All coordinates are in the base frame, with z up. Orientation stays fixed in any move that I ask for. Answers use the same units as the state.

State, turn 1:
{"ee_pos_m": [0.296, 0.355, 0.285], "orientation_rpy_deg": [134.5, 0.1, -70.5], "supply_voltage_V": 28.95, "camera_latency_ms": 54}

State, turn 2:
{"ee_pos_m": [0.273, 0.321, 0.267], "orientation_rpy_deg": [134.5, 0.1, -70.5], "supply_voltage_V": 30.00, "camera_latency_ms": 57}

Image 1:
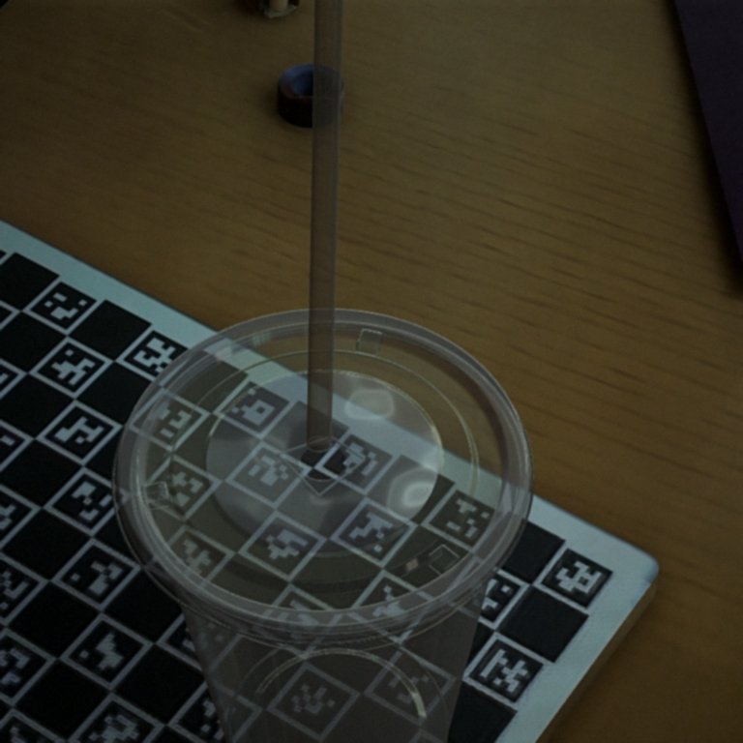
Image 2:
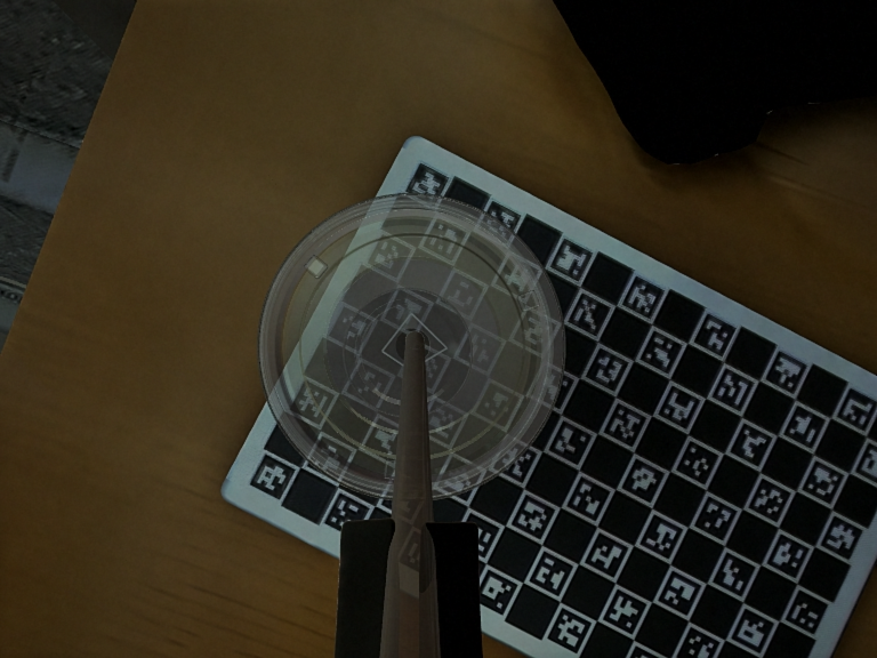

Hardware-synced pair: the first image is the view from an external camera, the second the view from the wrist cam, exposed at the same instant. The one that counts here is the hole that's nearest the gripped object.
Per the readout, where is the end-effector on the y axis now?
0.321 m
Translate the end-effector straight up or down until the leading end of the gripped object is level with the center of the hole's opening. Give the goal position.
[0.273, 0.321, 0.259]
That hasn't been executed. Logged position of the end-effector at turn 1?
[0.296, 0.355, 0.285]
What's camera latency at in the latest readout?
57 ms
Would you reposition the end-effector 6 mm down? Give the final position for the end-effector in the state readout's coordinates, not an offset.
[0.273, 0.321, 0.261]
